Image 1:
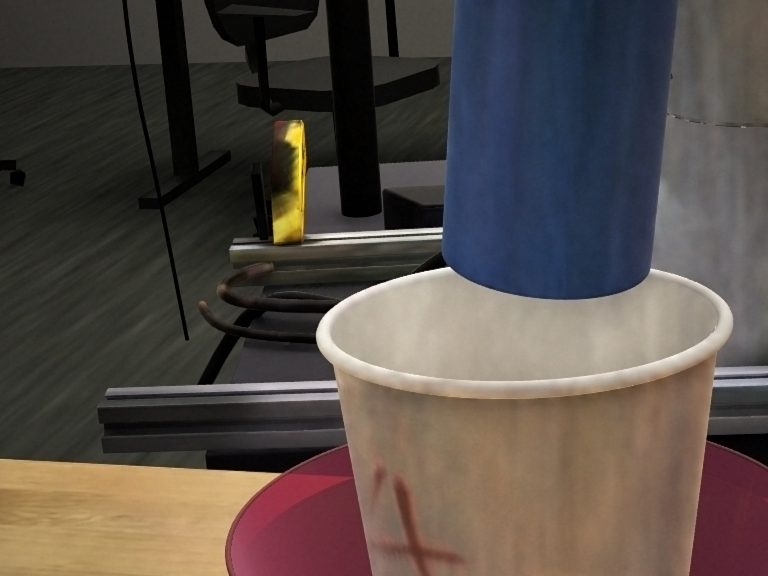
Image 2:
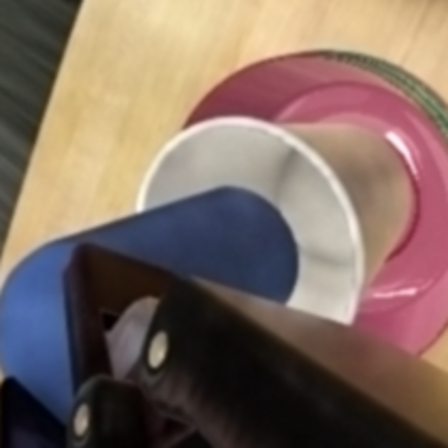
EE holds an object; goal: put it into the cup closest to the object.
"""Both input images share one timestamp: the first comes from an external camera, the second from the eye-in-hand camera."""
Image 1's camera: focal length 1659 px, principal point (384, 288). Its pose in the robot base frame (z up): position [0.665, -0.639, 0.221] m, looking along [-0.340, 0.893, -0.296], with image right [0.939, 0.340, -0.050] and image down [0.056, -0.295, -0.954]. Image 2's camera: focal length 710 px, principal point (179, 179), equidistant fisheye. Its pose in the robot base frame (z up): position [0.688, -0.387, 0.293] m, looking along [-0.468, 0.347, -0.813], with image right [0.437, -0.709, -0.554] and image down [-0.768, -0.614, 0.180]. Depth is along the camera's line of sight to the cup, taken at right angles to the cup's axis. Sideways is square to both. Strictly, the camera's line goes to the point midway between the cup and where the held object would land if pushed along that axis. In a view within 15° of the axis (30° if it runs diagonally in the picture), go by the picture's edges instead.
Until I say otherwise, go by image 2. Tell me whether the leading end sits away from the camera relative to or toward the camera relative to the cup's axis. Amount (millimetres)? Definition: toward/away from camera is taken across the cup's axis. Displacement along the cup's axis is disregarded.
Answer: toward, 5.7 mm
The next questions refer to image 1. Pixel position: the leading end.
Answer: (545, 261)
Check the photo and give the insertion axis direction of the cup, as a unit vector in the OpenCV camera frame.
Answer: [0.05, 0.95, 0.30]
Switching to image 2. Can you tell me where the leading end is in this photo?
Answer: (231, 257)
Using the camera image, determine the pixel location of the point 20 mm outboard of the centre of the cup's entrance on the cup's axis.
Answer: (202, 275)
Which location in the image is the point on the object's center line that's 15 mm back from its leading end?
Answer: (209, 269)
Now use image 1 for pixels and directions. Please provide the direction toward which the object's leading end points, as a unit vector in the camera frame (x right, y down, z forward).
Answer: [-0.05, 0.92, 0.38]
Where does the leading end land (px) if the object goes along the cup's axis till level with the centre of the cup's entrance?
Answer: (547, 319)
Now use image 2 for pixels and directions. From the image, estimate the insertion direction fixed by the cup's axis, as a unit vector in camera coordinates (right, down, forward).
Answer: [0.55, -0.18, 0.81]
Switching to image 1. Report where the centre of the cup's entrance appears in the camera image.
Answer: (522, 314)
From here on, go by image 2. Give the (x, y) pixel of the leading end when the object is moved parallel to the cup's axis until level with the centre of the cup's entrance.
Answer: (252, 246)
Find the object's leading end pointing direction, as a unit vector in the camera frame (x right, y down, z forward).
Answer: [0.45, -0.11, 0.88]
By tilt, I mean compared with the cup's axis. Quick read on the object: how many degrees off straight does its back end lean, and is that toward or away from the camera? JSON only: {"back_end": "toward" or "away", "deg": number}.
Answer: {"back_end": "toward", "deg": 8.0}
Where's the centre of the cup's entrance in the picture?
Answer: (238, 255)
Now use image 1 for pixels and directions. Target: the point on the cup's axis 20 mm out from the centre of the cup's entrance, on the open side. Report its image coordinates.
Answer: (519, 216)
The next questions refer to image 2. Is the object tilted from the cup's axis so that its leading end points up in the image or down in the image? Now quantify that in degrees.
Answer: down, 0.1°
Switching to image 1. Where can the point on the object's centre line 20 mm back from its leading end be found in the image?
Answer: (555, 161)
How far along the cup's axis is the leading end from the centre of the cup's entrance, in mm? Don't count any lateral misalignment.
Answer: 11.8 mm
